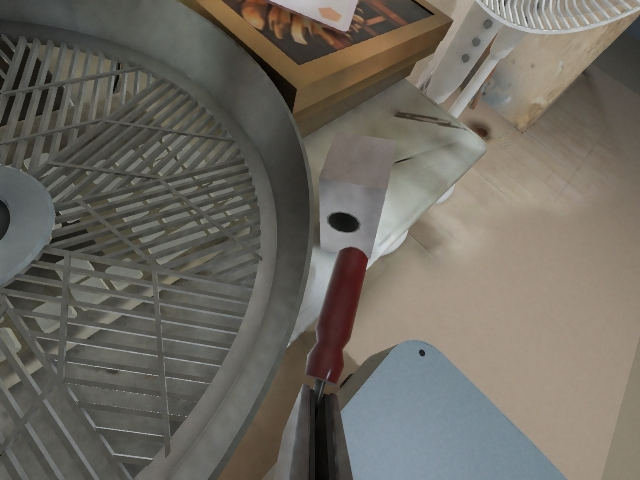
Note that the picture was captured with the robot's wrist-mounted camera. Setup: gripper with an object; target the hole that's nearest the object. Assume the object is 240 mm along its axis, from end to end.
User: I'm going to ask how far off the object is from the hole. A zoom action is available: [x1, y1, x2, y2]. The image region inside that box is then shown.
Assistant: [270, 160, 460, 350]
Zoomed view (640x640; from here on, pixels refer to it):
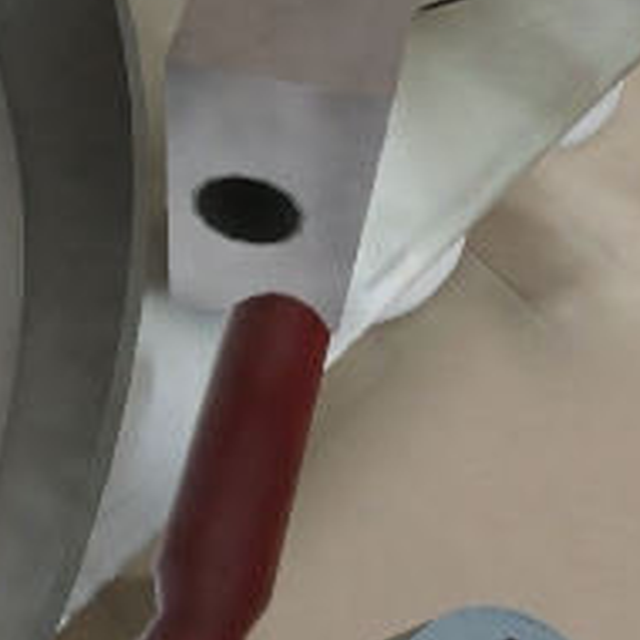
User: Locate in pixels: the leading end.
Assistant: [282, 310]
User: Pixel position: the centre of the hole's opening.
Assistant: [247, 211]
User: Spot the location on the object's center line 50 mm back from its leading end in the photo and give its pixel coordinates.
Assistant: [218, 558]
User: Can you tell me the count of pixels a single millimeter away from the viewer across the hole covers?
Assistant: 2.9
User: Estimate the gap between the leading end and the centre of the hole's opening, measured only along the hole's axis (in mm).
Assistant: 19.1 mm
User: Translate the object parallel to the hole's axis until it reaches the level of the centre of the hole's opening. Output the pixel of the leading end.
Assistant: [301, 232]
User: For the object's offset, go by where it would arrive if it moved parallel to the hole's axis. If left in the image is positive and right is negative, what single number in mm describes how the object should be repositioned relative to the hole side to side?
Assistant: +11.7 mm
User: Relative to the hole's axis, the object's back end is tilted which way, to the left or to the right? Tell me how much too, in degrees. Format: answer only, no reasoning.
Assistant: Left, 1 degree
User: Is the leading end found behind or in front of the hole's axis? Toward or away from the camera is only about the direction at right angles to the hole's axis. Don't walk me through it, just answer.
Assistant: Behind
